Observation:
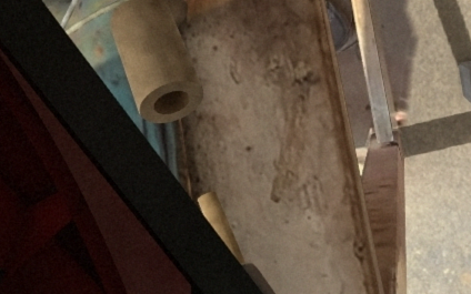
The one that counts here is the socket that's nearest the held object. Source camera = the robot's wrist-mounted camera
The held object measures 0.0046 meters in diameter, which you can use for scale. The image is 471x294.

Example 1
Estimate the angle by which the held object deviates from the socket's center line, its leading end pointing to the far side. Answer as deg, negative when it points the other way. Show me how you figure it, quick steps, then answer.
If it were straight, the held object would be seen about 65° from end-on
It's seen about 73° from end-on
Its back end leans 73 - 65 = 8° to the far side, so its leading end points to the near side
=> -8

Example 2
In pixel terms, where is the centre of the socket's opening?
(171, 102)

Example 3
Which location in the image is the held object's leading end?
(207, 196)

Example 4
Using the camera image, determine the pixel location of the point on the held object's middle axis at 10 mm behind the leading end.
(223, 236)

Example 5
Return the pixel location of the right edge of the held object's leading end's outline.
(216, 192)

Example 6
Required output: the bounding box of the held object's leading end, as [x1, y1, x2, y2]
[197, 191, 216, 201]

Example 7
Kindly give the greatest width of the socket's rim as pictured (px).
38 px

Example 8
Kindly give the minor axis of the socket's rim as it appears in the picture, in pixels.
21 px

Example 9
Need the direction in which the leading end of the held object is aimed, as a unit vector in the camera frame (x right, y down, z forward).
[-0.37, -0.82, 0.43]

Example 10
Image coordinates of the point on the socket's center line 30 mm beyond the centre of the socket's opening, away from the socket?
(210, 206)

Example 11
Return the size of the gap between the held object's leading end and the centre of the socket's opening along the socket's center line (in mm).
27.5 mm

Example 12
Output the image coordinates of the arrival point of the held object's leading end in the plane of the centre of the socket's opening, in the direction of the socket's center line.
(172, 102)
